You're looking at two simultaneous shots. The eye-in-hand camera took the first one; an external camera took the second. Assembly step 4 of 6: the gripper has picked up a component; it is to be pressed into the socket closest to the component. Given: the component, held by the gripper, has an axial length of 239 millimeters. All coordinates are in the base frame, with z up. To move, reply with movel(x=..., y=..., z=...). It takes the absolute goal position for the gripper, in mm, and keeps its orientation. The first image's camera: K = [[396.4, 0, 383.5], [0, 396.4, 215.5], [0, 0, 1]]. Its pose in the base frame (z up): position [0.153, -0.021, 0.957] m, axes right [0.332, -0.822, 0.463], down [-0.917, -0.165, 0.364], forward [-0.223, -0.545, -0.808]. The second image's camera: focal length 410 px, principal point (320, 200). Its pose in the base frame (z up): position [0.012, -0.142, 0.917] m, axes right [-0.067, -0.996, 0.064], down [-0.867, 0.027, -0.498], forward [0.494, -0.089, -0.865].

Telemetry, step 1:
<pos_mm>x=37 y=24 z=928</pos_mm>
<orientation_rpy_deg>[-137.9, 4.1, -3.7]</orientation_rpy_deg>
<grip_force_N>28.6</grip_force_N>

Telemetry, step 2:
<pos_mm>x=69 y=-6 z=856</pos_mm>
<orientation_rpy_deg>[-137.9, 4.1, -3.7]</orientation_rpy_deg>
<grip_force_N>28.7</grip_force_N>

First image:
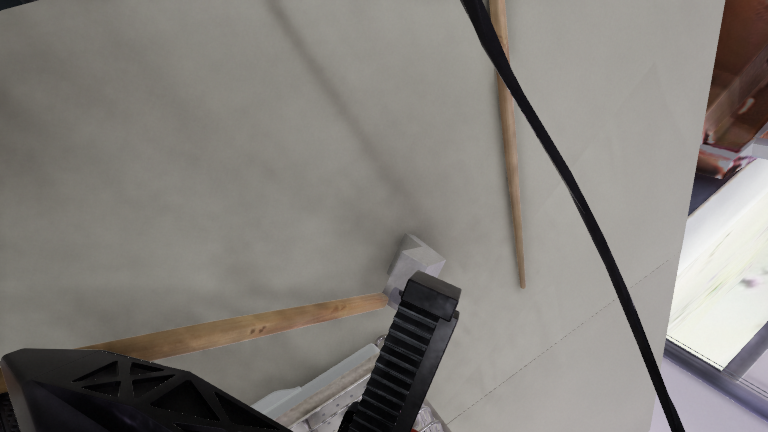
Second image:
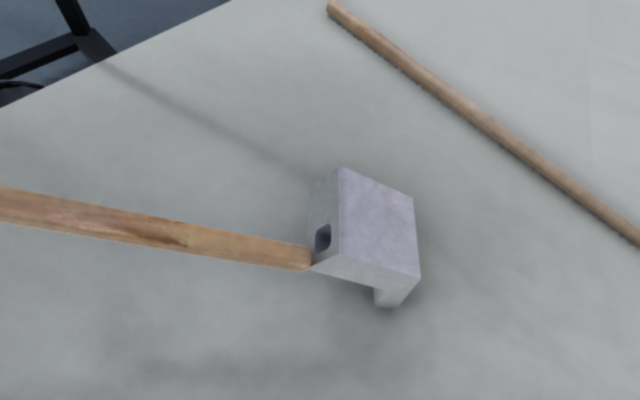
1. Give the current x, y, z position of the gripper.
x=69 y=-6 z=856
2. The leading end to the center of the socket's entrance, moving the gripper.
movel(x=74, y=-11, z=861)
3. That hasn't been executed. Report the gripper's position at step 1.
x=37 y=24 z=928
